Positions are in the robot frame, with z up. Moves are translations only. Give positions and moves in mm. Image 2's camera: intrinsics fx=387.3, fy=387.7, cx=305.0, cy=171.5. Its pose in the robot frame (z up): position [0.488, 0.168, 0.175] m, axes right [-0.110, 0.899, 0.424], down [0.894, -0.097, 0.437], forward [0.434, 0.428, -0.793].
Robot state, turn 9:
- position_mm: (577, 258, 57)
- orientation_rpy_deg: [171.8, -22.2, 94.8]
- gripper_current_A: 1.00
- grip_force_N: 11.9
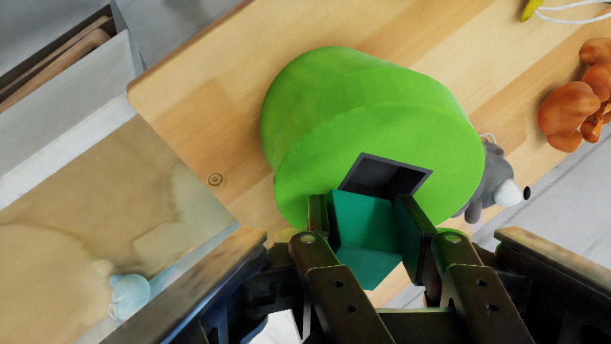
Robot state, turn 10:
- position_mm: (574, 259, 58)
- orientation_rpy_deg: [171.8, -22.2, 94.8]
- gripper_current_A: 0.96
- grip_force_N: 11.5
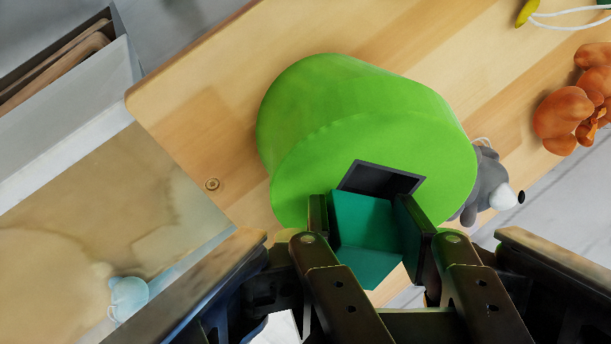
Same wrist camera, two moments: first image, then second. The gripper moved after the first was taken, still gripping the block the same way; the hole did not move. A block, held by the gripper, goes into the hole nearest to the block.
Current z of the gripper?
58 mm
